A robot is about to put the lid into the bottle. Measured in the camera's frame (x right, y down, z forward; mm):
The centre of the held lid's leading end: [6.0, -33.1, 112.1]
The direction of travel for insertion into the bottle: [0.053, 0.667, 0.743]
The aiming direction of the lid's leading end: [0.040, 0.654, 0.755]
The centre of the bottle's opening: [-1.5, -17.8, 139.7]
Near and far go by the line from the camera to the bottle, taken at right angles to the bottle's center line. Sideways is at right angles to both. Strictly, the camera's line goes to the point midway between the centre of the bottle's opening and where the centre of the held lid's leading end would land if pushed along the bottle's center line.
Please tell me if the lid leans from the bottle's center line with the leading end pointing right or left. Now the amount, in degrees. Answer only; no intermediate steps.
left, 1 deg
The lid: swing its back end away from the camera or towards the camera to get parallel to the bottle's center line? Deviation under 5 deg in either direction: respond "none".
none
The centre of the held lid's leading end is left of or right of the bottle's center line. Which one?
right
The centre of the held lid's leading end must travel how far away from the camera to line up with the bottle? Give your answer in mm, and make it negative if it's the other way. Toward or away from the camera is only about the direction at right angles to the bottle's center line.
7.2
